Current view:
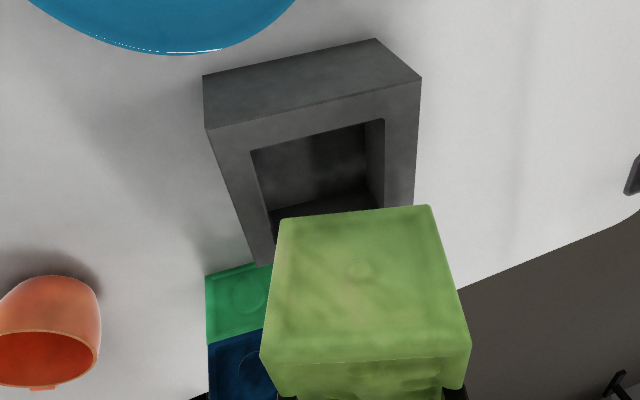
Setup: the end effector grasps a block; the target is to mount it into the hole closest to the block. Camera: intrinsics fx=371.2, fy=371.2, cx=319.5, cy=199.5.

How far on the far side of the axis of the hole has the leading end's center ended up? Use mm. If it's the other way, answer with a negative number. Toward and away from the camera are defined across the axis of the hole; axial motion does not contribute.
15.1
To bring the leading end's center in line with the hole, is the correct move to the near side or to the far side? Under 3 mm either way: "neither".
Near side
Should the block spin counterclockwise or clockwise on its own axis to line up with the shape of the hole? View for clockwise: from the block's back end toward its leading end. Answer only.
Clockwise
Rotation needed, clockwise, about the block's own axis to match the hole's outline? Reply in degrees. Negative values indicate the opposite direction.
2
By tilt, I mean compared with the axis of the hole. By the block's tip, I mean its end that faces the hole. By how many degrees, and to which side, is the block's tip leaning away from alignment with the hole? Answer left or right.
15 degrees, right
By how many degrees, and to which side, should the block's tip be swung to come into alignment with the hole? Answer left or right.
15 degrees, left
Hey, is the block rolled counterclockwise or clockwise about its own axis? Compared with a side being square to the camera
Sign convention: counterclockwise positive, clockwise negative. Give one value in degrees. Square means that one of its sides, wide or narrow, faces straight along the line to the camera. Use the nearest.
2
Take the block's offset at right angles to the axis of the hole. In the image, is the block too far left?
No
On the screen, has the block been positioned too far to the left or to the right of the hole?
It has been positioned too far to the right.
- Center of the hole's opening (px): [324, 187]
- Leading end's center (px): [359, 257]
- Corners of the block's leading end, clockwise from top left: [278, 216], [430, 201], [425, 291], [305, 300]
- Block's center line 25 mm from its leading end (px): [363, 311]
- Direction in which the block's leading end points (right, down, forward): [0.03, -0.66, 0.75]
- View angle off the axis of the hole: 41°
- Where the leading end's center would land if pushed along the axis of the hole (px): [337, 208]
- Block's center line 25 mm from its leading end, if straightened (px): [382, 309]
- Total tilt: 16°
